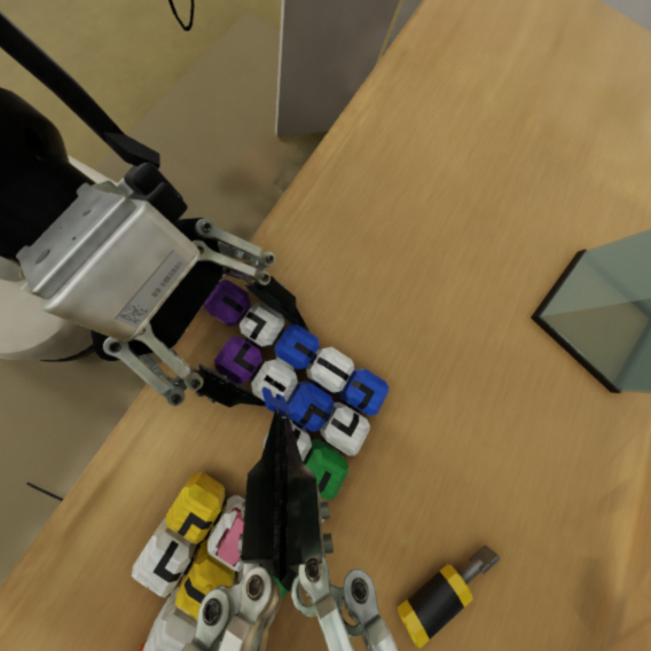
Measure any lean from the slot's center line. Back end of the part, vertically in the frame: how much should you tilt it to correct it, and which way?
23°, up

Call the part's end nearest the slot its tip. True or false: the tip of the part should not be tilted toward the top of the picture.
True

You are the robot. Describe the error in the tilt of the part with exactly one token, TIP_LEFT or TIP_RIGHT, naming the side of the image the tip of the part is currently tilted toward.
TIP_LEFT

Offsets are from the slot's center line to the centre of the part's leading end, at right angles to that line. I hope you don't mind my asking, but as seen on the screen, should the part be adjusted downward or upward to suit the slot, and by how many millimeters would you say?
Upward, 3.5 mm

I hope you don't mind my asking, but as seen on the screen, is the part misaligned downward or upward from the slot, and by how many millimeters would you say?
Downward, 3.5 mm

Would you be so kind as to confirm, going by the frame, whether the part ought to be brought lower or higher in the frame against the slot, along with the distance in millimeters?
Higher, 3.5 mm

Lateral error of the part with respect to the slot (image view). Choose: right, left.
Left

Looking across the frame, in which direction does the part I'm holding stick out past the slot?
To the left.

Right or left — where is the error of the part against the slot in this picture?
Left
